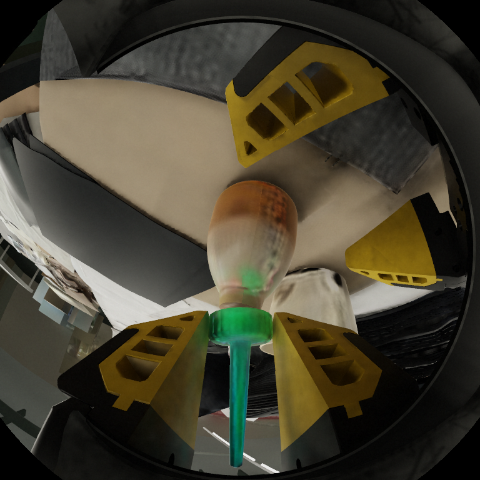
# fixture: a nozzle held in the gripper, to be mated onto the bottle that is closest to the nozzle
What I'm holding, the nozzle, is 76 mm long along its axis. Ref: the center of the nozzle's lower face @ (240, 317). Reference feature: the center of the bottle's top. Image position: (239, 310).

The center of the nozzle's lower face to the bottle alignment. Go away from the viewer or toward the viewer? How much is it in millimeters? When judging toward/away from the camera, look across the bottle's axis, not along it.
away, 15 mm
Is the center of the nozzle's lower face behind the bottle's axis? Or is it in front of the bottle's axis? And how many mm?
in front, 15 mm
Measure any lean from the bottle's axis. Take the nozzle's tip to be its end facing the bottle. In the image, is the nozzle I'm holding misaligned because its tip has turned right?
No
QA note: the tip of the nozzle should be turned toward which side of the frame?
Right
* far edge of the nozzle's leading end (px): (238, 326)
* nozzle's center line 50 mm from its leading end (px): (240, 417)
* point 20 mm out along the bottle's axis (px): (233, 343)
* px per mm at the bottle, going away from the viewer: 0.6
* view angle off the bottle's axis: 69.8 degrees
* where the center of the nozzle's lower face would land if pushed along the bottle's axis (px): (243, 301)
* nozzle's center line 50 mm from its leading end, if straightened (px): (221, 415)
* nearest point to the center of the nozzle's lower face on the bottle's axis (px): (236, 325)
